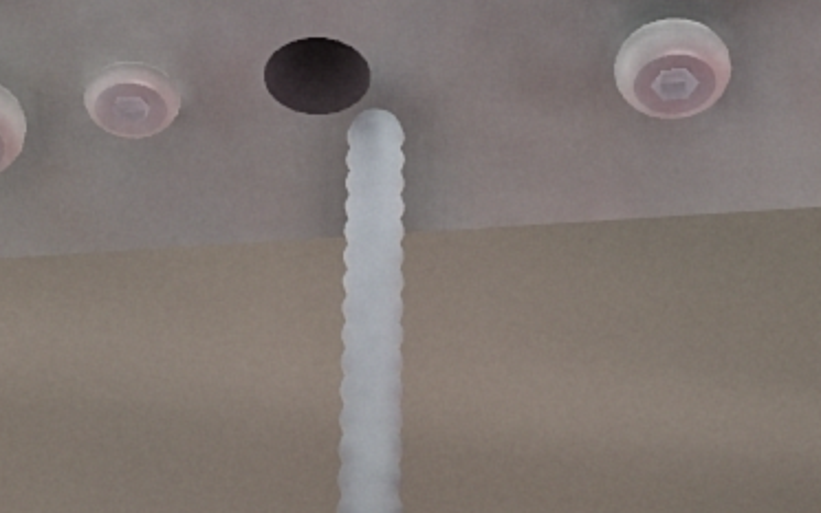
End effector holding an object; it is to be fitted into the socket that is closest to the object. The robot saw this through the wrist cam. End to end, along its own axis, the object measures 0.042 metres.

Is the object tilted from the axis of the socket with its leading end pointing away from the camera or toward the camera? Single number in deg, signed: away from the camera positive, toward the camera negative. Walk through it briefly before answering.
If it were straight, the object would be seen about 45° from end-on
It's seen about 44° from end-on
Its rear end leans 45 - 44 = 1° toward the camera, so its leading end points away from the camera
So: 1
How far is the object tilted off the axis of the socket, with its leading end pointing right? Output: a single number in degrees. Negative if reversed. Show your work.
Leading end at [375, 125]
20 mm back along its center line: [371, 399]
If it were straight, that would be at [374, 404]
The difference has a component of 2.9 px left
At about 19.63 px/mm, that's 2.9 / 19.63 = 0.1 mm
Its rear end leans asin(0.1 / 20) = 0° that way
So: 0
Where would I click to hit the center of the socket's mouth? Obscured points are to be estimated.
[317, 76]
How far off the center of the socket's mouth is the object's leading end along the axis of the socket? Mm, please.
1.6 mm
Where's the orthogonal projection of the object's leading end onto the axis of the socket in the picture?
[316, 96]
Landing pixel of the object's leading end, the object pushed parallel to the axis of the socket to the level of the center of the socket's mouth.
[375, 106]
